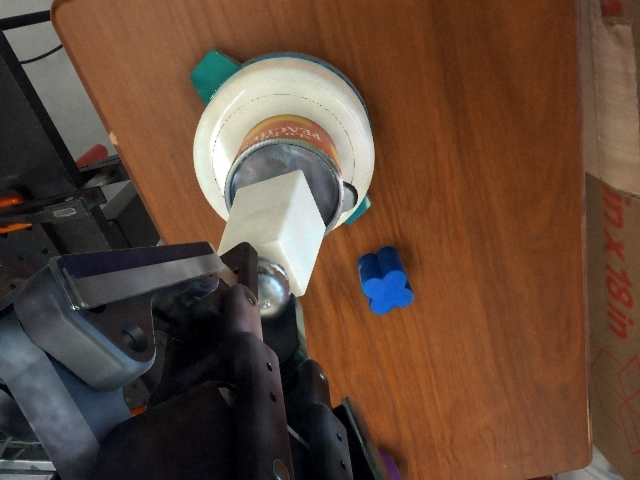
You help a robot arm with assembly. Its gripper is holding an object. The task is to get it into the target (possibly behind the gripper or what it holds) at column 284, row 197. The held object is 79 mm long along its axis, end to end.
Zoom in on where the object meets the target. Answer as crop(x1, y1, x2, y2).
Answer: crop(170, 70, 390, 290)
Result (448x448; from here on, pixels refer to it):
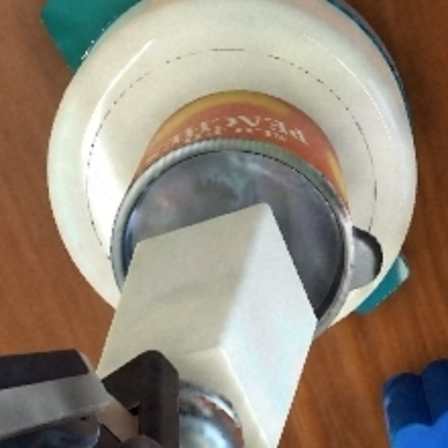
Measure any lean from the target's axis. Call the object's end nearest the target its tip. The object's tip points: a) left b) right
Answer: b
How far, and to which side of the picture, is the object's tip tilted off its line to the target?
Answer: 4.4° to the right
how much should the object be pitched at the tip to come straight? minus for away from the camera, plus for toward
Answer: -5.2°
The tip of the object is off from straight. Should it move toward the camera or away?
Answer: away
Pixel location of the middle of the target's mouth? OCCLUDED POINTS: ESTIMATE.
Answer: (233, 259)
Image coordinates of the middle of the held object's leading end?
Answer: (228, 282)
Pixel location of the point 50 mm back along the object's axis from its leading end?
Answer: (195, 397)
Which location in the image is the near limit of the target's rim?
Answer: (247, 152)
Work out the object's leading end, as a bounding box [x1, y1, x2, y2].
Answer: [135, 198, 319, 357]
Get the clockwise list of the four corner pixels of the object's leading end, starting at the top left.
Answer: (135, 240), (268, 198), (319, 321), (193, 357)
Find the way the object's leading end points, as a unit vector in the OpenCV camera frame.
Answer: [0.07, -0.53, 0.85]
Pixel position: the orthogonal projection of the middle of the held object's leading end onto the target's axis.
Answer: (230, 282)
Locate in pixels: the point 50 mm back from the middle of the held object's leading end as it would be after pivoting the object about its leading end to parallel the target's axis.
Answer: (216, 381)
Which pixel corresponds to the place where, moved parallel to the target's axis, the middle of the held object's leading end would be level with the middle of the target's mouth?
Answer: (231, 258)
